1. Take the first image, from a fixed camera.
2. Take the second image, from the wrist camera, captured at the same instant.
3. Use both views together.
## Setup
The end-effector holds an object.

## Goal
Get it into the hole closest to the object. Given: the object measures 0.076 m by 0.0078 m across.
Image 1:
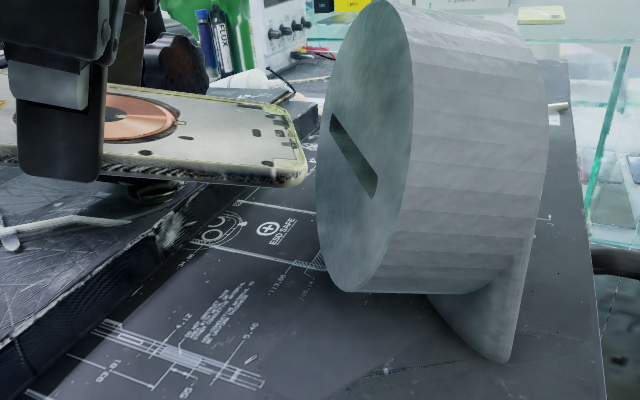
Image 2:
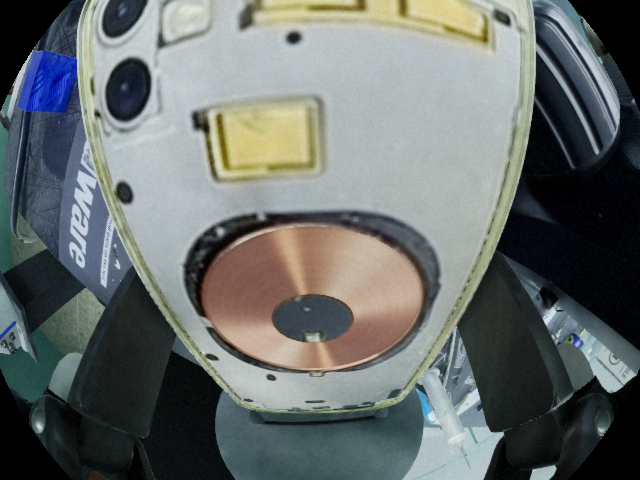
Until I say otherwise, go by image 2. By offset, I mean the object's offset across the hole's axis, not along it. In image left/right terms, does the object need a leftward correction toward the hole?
Yes

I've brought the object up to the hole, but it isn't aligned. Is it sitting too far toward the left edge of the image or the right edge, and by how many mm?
The right edge, 1.8 mm

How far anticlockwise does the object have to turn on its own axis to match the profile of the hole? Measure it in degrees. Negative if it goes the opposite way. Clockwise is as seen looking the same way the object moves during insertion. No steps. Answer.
2

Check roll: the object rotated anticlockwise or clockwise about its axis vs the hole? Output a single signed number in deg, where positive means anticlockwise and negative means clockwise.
-2

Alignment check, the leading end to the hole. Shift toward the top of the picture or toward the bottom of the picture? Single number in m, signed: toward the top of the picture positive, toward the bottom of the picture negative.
0.0004

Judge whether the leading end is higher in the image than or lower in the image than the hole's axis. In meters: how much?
lower, 0.0004 m

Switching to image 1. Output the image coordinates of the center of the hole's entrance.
(349, 149)

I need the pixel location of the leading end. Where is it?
(297, 141)

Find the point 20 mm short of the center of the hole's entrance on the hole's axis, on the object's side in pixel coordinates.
(303, 144)

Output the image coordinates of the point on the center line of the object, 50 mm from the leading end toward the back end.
(172, 128)

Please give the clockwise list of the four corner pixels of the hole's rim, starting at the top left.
(332, 111), (379, 177), (372, 202), (328, 130)

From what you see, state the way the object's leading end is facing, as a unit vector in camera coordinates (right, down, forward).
[0.97, 0.07, 0.25]

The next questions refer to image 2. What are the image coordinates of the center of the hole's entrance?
(318, 416)

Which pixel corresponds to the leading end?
(320, 406)

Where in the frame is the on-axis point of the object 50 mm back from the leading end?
(316, 362)

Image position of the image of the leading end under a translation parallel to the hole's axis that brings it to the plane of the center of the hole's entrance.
(321, 417)

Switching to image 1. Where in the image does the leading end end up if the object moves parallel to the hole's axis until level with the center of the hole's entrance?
(348, 147)
